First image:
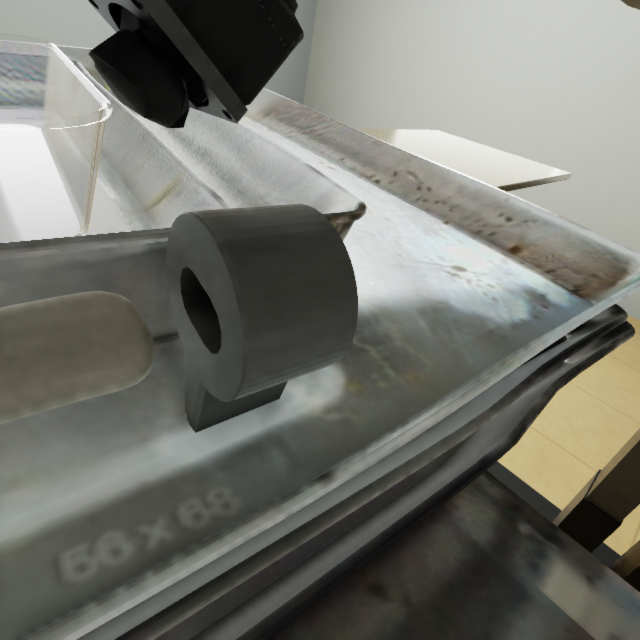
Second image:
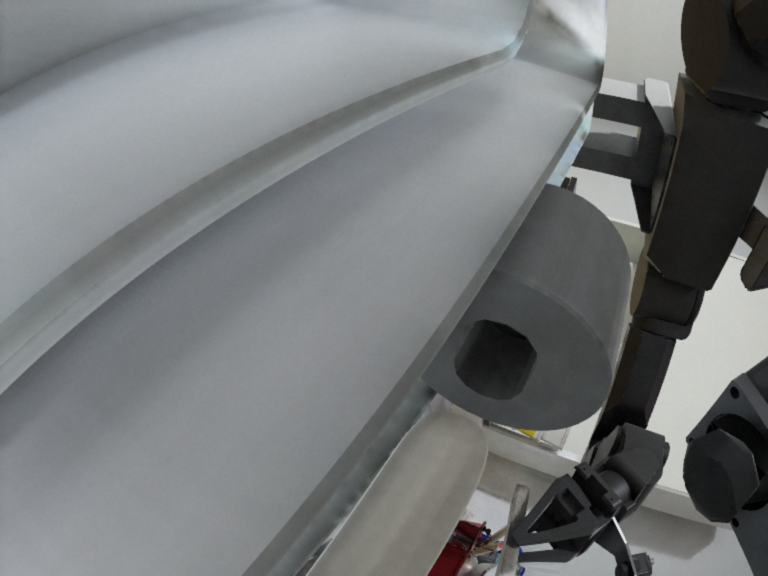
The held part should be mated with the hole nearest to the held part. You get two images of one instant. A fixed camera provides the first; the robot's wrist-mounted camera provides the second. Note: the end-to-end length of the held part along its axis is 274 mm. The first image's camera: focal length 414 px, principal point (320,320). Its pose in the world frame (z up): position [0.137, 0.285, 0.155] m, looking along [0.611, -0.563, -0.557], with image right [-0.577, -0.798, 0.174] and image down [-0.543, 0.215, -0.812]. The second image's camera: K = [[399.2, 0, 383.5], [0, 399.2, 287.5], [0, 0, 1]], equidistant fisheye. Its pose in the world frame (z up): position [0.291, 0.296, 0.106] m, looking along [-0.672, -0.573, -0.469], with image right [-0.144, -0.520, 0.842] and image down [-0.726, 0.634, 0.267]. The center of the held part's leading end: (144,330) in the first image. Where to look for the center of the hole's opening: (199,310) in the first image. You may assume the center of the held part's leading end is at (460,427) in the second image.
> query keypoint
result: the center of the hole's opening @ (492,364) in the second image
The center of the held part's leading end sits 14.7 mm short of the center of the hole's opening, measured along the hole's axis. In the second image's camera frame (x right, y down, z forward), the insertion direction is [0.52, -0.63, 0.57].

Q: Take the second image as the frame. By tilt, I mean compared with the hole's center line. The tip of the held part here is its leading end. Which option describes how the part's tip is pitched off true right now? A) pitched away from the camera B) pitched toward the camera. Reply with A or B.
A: B

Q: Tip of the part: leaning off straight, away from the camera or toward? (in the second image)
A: Toward

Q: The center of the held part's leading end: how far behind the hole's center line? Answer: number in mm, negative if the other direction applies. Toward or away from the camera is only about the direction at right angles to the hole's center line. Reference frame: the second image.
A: +2.8

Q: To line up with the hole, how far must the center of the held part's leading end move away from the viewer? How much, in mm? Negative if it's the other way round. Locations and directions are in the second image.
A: -2.8
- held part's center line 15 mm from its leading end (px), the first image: (74,348)
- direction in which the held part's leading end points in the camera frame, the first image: [0.78, -0.25, 0.58]
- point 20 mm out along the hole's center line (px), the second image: (450,444)
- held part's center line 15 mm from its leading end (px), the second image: (422,493)
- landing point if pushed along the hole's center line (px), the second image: (489,371)
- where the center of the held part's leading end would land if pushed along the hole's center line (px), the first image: (203,317)

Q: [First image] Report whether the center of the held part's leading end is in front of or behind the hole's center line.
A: in front

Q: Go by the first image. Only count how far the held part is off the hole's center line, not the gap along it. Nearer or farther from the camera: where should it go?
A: farther

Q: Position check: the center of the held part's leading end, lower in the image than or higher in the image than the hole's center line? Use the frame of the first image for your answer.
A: lower

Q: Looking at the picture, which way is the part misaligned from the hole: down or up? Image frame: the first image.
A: Down
